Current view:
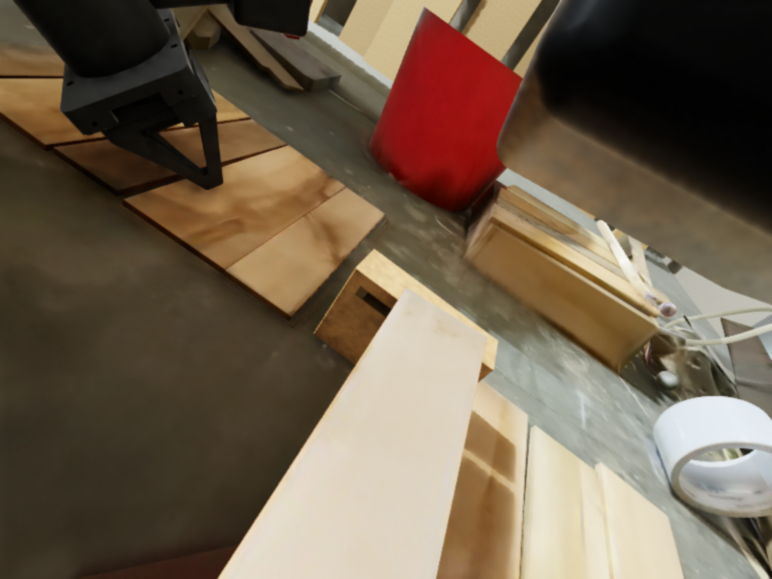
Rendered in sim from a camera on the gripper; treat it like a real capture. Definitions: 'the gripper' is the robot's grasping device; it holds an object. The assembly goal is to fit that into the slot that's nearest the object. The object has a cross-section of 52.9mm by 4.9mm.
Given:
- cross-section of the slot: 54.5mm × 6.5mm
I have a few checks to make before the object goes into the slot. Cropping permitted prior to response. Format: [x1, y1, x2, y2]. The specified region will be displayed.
[240, 169, 650, 579]
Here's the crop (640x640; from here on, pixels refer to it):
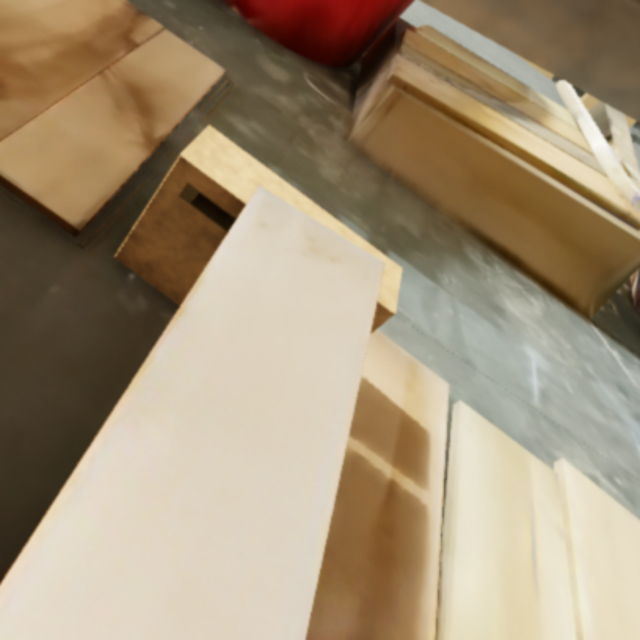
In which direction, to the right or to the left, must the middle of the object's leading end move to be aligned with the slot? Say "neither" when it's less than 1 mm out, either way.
left
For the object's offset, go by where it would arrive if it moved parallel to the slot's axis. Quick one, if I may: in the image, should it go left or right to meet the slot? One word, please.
left
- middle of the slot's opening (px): (251, 239)
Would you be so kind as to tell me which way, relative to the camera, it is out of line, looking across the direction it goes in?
Toward the camera
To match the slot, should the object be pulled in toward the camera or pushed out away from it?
Pushed out
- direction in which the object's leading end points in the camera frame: [0.33, -0.43, 0.84]
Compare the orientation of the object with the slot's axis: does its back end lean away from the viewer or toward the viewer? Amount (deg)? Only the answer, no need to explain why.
1° toward
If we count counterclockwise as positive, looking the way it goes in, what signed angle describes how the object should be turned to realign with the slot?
-7°
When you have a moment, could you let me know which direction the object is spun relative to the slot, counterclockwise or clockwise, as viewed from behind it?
Counterclockwise
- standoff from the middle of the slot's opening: 2 mm
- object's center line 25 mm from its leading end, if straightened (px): (303, 266)
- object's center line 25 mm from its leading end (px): (303, 265)
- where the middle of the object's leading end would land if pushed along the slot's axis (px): (319, 225)
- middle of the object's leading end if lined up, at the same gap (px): (250, 242)
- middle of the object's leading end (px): (318, 227)
